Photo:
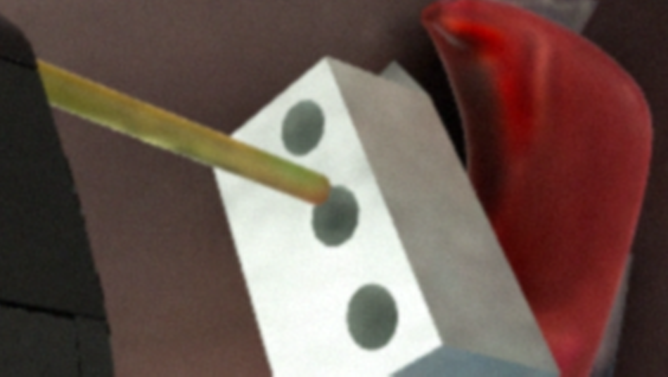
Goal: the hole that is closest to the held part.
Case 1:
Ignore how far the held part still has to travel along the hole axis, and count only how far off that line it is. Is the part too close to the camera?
Yes.
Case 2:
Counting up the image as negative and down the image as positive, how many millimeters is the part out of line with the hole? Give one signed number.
-3.7 mm
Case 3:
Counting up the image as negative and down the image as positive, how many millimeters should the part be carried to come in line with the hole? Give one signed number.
+3.7 mm
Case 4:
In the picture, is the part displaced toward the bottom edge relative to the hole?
No
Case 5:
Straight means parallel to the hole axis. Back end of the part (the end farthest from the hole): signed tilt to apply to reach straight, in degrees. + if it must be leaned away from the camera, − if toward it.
-2°
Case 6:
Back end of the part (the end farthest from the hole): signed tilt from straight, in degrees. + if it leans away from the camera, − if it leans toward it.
2°
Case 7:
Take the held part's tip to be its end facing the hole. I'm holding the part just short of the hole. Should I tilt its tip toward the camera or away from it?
Away from the camera.
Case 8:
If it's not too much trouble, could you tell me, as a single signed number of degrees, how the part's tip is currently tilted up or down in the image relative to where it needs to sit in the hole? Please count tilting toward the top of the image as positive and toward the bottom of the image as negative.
-3°
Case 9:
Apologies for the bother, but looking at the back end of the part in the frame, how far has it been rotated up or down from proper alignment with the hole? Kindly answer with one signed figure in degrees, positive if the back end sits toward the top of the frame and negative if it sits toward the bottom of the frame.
+3°
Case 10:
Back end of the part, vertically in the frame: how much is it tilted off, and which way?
3°, up
